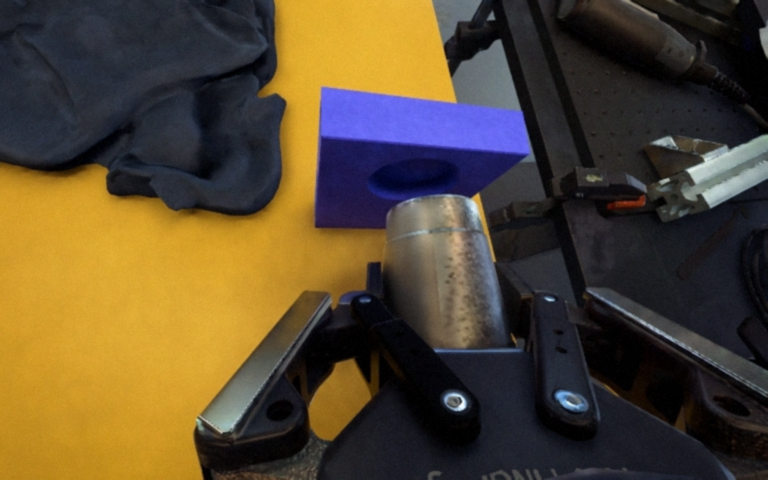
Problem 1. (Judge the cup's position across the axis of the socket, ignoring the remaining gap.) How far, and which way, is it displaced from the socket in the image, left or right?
8.1 mm right
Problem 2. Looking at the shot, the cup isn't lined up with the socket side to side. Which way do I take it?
Left
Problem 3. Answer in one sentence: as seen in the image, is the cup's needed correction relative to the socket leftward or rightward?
Its needed correction is leftward.
